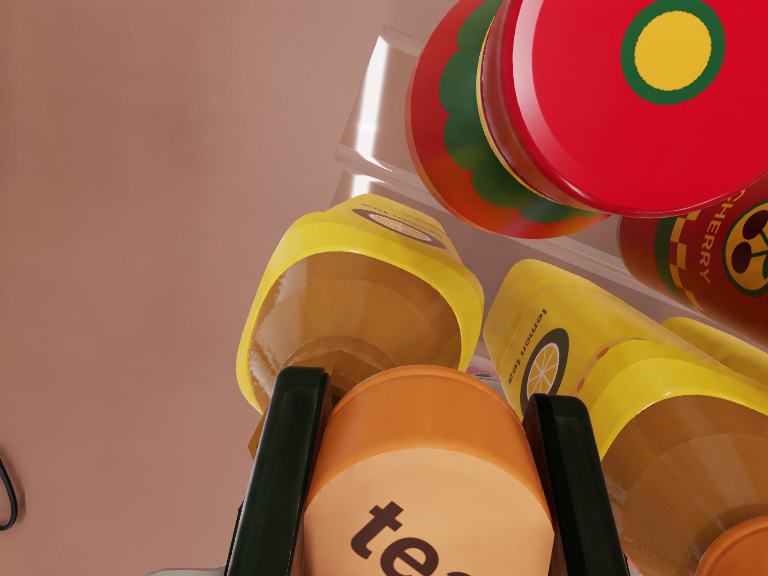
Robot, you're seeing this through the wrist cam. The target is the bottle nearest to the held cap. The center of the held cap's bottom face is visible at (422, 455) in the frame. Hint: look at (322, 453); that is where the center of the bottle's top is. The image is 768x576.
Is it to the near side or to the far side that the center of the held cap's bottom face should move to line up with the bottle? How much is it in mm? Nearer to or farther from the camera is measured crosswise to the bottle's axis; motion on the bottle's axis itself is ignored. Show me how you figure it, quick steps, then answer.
Leading end at (422, 455), bottle at (322, 453)
Gap along the axis ≈ 8.6 mm
Pushed straight on, it lands at (421, 428)
Its miss has a component of 39.0 px to the near side
Scale that way ≈ 5.43 px/mm
Offset = 39.0 / 5.43 = 7.2 mm
Answer: Far side, 7.2 mm
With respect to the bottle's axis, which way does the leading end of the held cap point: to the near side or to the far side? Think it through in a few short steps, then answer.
If it were straight, the held cap would be seen about 29° from end-on
It's seen about 34° from end-on
Its back end leans 34 - 29 = 5° to the far side, so its leading end points to the near side
Answer: Near side
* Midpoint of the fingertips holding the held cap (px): (424, 427)
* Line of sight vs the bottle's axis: 31°
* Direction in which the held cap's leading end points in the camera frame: [0.06, -0.30, 0.95]
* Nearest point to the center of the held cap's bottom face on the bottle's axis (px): (314, 481)
